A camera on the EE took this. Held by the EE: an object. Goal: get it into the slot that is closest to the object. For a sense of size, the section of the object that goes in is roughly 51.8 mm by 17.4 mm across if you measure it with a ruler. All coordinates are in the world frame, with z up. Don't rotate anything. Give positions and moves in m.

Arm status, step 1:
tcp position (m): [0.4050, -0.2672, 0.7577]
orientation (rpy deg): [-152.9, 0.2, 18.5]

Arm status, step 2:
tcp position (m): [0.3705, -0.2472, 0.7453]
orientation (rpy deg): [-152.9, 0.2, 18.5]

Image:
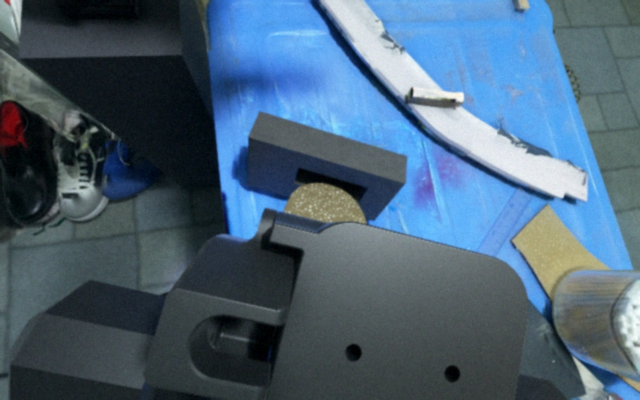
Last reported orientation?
[-152.9, 0.2, 18.5]

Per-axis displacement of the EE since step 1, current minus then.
[-0.0345, 0.0200, -0.0124]

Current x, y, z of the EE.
[0.3705, -0.2472, 0.7453]
